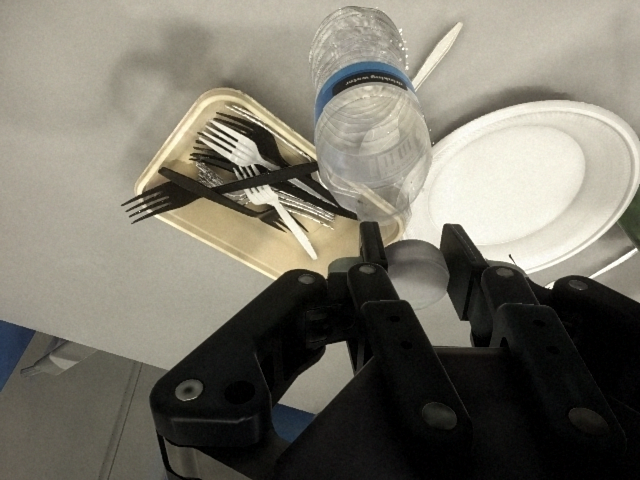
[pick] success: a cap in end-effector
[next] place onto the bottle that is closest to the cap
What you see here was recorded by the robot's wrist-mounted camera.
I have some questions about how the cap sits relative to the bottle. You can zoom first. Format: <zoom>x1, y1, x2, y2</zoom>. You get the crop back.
<zoom>330, 170, 470, 310</zoom>
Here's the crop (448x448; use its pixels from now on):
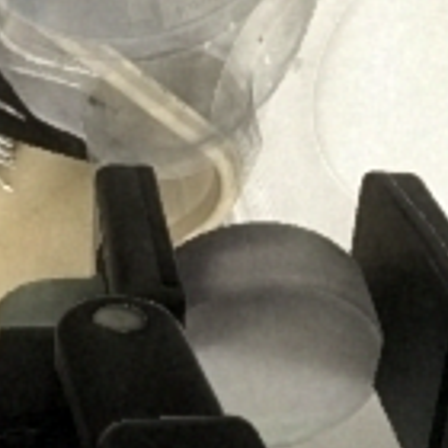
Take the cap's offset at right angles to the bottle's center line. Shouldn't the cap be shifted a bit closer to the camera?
Yes
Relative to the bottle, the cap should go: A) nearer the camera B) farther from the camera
A
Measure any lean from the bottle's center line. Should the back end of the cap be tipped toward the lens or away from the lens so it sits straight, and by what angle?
Away from the lens, 6°
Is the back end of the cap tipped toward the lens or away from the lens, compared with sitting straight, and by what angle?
Toward the lens, 6°
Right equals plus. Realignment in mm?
-6 mm
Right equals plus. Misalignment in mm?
6 mm
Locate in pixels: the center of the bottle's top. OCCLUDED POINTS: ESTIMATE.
[174, 158]
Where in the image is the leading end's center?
[247, 306]
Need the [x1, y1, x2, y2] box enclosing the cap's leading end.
[130, 217, 365, 386]
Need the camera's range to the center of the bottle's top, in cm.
18.9 cm
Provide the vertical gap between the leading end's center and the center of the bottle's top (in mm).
27
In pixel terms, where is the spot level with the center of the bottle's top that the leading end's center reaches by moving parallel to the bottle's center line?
[216, 162]
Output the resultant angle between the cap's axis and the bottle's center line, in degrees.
6
